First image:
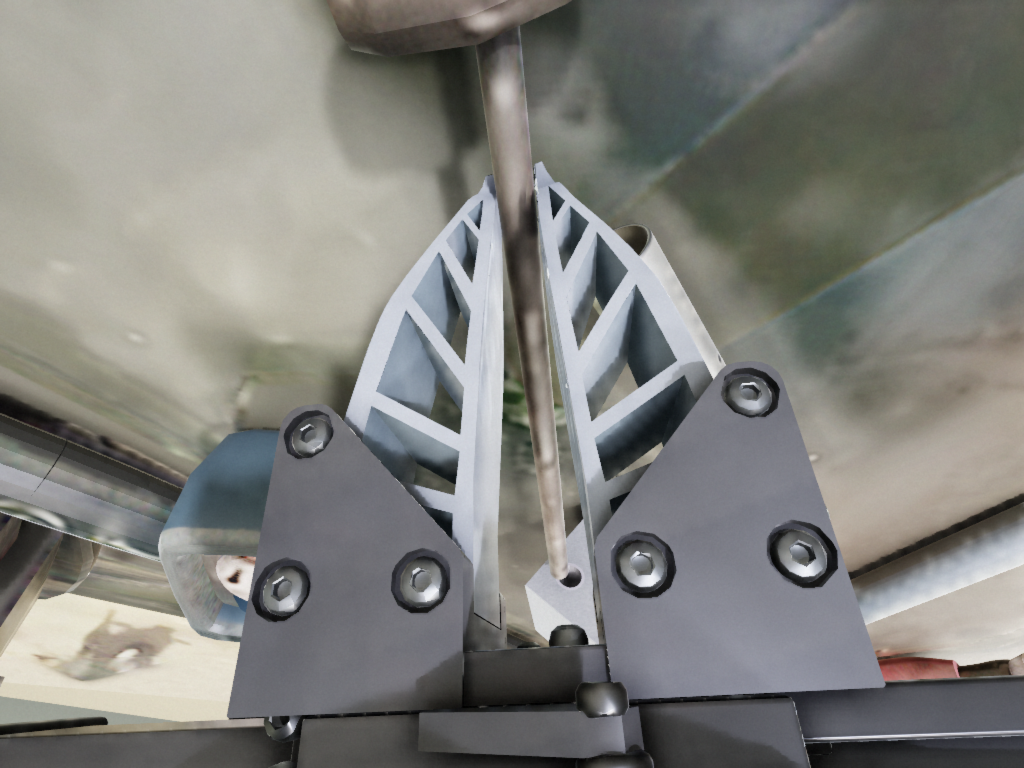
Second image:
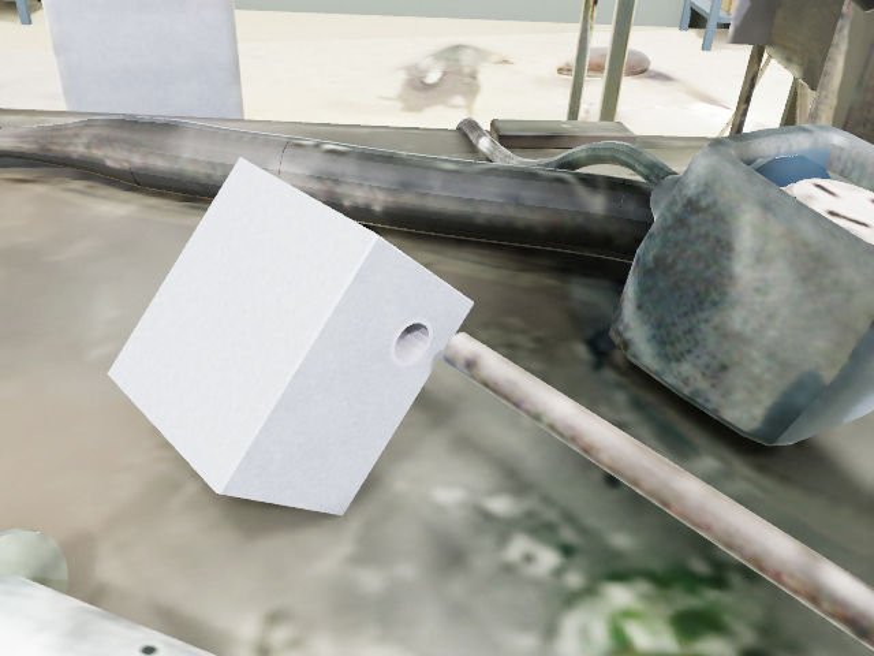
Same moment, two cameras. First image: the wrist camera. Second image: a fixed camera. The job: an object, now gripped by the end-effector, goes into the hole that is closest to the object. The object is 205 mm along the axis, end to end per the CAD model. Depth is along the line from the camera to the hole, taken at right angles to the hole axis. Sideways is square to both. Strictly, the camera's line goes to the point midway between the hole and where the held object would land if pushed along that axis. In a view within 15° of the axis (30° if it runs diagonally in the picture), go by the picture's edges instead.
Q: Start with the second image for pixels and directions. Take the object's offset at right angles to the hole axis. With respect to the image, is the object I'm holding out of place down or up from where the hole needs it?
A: up

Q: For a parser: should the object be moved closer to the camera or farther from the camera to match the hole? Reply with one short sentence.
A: It should be moved closer to the camera.

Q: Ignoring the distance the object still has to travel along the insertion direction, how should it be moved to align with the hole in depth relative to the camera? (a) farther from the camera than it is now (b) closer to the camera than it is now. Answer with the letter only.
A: b

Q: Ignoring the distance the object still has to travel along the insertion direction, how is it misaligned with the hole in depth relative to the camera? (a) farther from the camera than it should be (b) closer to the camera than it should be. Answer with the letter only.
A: a
